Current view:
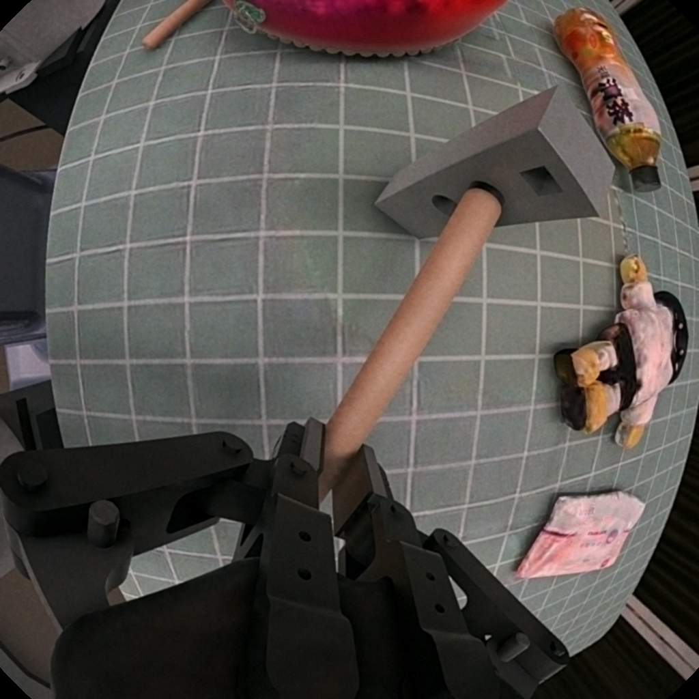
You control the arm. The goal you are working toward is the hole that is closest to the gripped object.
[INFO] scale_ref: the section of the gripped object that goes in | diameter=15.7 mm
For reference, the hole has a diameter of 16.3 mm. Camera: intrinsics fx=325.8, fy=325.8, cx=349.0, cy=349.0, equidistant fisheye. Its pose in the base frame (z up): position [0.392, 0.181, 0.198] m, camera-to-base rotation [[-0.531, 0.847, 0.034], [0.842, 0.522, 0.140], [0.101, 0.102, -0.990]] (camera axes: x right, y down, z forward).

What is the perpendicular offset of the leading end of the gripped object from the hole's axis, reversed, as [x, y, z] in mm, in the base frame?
[0.0, 0.2, -1.6]
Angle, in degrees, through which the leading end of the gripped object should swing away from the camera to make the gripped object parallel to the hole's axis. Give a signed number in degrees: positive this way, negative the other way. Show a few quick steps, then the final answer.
Leading end at [485, 197]
50 mm back along its center line: [423, 306]
If it were straight, that would be at [423, 304]
The difference has a component of 2.6 px farther from the camera
At about 0.57 px/mm, that's 2.6 / 0.57 = 4.6 mm
Its tail end leans asin(4.6 / 50) = 5° that way, so its leading end points closer to the camera
Answer: 5
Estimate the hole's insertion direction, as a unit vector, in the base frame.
[-1.00, 0.00, 0.00]
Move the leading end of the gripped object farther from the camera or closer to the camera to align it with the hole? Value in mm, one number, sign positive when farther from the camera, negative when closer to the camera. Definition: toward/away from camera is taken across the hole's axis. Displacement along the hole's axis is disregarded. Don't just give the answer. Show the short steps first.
Leading end at [485, 197], hole at [486, 195]
Gap along the axis ≈ 2.3 mm
Pushed straight in, it lands at [488, 193]
Its miss has a component of 2.2 px closer to the camera
Scale that way ≈ 1.35 px/mm
Offset = 2.2 / 1.35 = 1.6 mm
Answer: 1.6
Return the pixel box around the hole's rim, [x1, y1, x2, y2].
[468, 180, 505, 209]
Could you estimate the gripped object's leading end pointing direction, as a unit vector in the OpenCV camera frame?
[0.51, -0.85, -0.12]
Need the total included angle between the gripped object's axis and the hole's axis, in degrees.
5°
